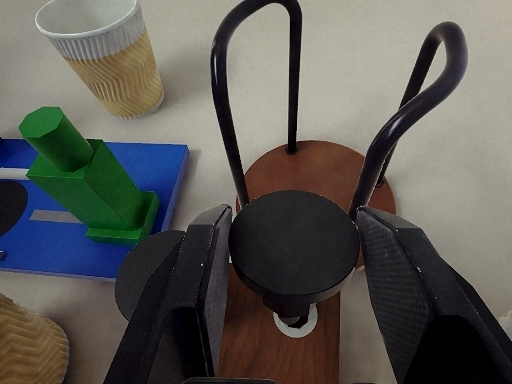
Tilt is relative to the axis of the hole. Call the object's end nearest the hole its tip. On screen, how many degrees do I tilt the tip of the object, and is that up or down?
13°, up
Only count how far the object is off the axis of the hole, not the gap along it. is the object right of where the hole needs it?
no
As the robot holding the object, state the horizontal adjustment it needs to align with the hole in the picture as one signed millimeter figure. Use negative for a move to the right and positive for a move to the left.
-3.2 mm
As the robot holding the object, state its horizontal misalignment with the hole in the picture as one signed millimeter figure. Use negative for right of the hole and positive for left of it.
+3.2 mm
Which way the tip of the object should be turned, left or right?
It should be turned to the right.
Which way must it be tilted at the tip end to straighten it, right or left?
right
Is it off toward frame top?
No
